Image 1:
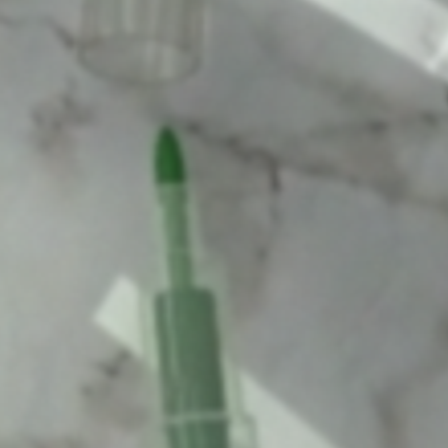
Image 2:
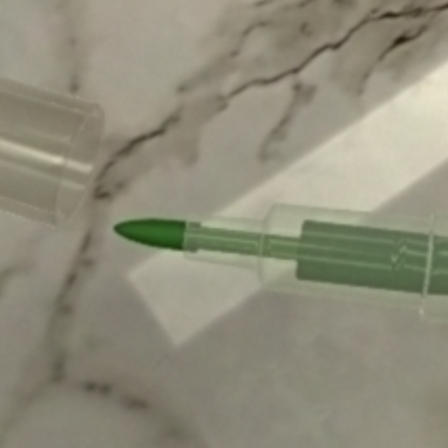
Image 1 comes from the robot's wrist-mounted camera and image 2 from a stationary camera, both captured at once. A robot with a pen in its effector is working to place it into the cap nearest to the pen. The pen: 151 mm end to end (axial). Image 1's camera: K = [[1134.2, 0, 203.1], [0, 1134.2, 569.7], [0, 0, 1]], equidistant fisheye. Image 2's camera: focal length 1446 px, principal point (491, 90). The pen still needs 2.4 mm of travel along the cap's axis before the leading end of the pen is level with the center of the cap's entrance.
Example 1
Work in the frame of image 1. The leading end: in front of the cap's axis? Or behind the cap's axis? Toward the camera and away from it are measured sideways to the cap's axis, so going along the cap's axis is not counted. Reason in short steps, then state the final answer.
Image 1: leading end at (165, 125), cap at (139, 61)
Image 2: leading end at (112, 227), cap at (80, 166)
Let g be the gap along the axis, d the offset away from image 1's camera, and s the offset to the right in image 1
s ≈ 2.6 mm
In image 1 it looks 5.6 mm out along the axis: 0.91 g + 0.4 d - 0.01 s = 5.6
In image 2 it looks 4.3 mm across the axis (down is positive): 0.71 d - 0.71 s = 4.3
Solving: g = 2.4 mm, d = 8.7 mm
Answer: behind
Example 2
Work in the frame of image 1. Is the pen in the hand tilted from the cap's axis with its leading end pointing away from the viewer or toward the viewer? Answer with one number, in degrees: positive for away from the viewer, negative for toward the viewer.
5
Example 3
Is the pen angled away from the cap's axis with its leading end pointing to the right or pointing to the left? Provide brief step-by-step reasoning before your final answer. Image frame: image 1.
Leading end at (165, 125)
20 mm back along its center line: (188, 342)
If it were straight, that would be at (151, 347)
The difference has a component of 35.7 px to the right
At about 11.93 px/mm, that's 35.7 / 11.93 = 3.0 mm
Its tail end leans asin(3.0 / 20) = 9° that way, so its leading end points to the left
Answer: left
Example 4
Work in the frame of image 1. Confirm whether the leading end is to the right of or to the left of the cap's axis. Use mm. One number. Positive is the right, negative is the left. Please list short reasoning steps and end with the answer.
Leading end at (165, 125), cap at (139, 61)
Gap along the axis ≈ 2.4 mm
Pushed straight in, it lands at (166, 101)
Its miss has a component of 30.5 px to the right
Scale that way ≈ 11.87 px/mm
Offset = 30.5 / 11.87 = 2.6 mm
Answer: 2.6
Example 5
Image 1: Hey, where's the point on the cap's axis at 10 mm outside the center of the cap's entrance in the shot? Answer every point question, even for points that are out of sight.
(130, 175)
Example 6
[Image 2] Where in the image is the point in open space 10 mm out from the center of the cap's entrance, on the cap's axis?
(200, 201)
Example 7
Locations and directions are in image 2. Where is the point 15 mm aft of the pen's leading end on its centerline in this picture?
(288, 248)
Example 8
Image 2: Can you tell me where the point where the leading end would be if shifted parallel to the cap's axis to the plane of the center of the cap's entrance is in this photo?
(85, 220)
